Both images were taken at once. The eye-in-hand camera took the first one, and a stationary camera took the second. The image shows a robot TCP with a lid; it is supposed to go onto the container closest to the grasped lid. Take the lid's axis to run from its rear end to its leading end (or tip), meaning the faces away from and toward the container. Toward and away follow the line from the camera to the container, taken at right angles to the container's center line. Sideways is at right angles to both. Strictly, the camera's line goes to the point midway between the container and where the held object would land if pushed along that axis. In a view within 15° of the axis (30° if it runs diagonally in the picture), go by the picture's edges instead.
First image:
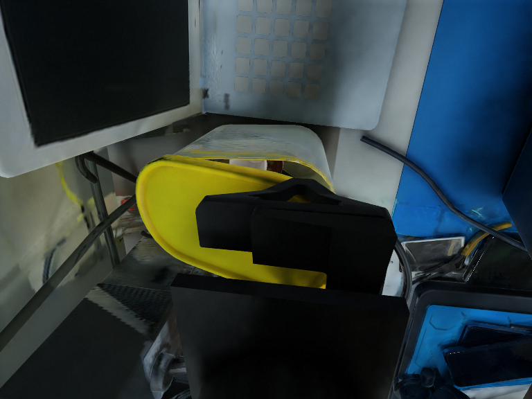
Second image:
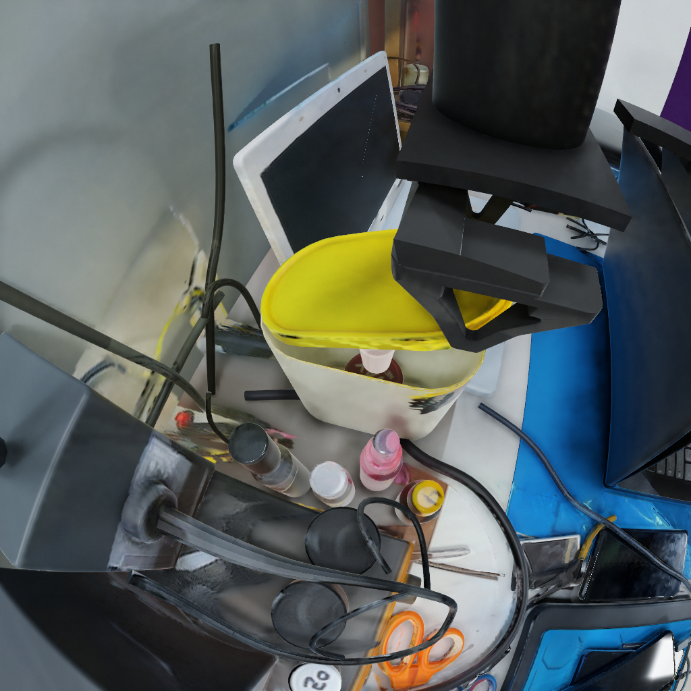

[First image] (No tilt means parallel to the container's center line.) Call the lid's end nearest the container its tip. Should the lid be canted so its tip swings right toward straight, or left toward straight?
Left

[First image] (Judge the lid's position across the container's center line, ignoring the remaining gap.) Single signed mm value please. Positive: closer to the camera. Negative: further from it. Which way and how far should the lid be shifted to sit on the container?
-4.6

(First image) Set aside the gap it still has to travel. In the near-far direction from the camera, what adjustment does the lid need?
Move it farther from the camera.

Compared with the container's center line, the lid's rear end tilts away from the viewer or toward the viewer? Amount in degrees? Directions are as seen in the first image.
Away, 10°

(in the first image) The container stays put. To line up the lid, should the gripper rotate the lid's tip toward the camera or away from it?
Rotate the tip 10° away from the camera.

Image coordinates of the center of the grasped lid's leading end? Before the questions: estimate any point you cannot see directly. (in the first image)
(228, 221)

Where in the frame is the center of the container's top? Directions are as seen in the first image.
(236, 206)

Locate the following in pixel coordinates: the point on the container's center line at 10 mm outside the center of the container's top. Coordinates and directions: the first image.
(233, 212)

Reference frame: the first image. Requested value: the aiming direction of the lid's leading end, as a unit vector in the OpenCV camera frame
[0.47, -0.40, 0.79]

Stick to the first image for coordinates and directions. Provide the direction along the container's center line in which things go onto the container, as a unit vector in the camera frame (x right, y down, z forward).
[0.14, -0.43, 0.89]

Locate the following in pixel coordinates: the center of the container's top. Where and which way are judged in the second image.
(371, 322)

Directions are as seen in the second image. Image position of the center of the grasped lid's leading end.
(376, 288)

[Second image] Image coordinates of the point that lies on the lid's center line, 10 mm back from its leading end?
(371, 277)

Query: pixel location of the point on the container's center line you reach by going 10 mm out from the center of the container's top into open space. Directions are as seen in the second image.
(372, 314)

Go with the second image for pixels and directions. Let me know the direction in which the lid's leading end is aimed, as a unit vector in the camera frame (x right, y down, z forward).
[0.39, 0.53, 0.75]

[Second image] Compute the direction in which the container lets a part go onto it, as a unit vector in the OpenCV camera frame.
[0.05, 0.50, 0.86]

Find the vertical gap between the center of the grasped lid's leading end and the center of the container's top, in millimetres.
32.4 mm

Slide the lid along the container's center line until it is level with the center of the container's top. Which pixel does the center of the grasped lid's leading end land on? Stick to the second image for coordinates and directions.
(375, 318)

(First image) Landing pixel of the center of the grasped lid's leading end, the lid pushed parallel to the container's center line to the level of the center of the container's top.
(238, 201)

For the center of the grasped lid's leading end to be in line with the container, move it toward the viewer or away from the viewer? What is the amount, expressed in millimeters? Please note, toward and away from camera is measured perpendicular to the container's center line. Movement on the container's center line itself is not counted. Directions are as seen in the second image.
Toward, 3.8 mm

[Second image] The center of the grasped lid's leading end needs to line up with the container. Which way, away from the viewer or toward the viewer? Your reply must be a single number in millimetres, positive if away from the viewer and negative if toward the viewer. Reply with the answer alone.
-3.8

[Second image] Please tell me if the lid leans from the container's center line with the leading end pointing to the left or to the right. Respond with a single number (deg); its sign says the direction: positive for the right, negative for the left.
+20
